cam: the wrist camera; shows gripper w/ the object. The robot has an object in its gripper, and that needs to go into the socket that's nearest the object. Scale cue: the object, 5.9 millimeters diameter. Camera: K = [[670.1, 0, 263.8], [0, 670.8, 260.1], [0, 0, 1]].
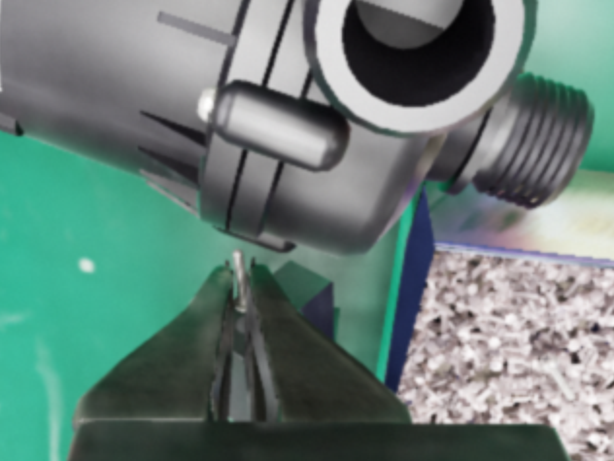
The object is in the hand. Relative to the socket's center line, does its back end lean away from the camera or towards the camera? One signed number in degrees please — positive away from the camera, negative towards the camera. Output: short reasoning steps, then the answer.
Leading end at [245, 307]
20 mm back along its center line: [237, 249]
If it were straight, that would be at [238, 248]
The difference has a component of 0.2 px towards the camera
At about 2.62 px/mm, that's 0.2 / 2.62 = 0.1 mm
Its back end leans asin(0.1 / 20) = 0° that way
Answer: 0

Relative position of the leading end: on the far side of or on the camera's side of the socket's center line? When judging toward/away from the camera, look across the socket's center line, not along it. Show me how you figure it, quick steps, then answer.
Leading end at [245, 307], socket at [248, 324]
Gap along the axis ≈ 2.4 mm
Pushed straight in, it lands at [246, 313]
Its miss has a component of 10.8 px away from the camera
Scale that way ≈ 2.73 px/mm
Offset = 10.8 / 2.73 = 4.0 mm
Answer: far side

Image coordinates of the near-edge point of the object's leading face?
[246, 315]

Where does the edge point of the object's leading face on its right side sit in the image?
[256, 305]

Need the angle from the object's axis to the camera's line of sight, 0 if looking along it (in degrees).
45

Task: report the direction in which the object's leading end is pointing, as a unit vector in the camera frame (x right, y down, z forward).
[0.08, 0.75, 0.66]

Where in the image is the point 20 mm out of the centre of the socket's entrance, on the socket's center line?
[240, 266]
